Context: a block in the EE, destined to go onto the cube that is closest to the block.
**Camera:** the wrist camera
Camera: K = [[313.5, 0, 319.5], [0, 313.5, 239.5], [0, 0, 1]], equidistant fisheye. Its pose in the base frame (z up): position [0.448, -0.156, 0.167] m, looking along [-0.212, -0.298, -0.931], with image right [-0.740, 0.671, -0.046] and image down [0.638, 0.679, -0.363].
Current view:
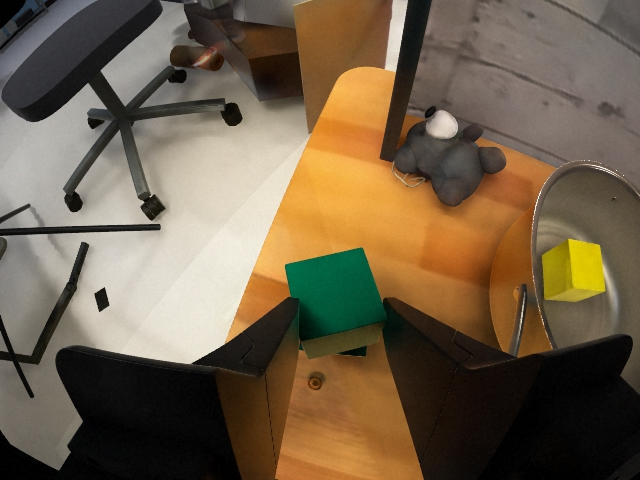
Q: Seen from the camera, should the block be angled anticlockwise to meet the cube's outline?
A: No
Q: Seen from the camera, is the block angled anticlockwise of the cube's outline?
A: Yes
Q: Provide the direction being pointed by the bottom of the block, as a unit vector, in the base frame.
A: [0.15, 0.17, -0.98]
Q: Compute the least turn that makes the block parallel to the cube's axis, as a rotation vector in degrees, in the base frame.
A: [-10, 8, 0]
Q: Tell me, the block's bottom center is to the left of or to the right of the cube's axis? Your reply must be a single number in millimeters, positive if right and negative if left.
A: -1
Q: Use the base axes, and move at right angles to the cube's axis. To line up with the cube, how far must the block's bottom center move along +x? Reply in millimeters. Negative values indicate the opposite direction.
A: 0
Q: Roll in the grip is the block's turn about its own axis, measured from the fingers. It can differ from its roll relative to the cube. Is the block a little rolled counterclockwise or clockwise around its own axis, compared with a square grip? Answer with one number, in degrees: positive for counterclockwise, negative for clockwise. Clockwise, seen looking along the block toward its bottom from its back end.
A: +13
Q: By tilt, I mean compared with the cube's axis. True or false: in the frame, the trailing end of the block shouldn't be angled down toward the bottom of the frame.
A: False
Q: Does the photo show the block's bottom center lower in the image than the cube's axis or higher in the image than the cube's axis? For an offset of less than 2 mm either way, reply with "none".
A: none
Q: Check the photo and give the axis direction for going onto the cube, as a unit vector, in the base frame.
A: [0.00, 0.00, -1.00]
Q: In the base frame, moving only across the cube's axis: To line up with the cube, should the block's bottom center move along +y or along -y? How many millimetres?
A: 0 mm
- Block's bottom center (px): [334, 319]
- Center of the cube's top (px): [335, 320]
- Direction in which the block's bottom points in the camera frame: [0.05, 0.56, 0.83]
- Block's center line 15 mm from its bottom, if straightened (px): [334, 314]
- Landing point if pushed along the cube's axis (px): [334, 321]
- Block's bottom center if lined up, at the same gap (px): [335, 319]
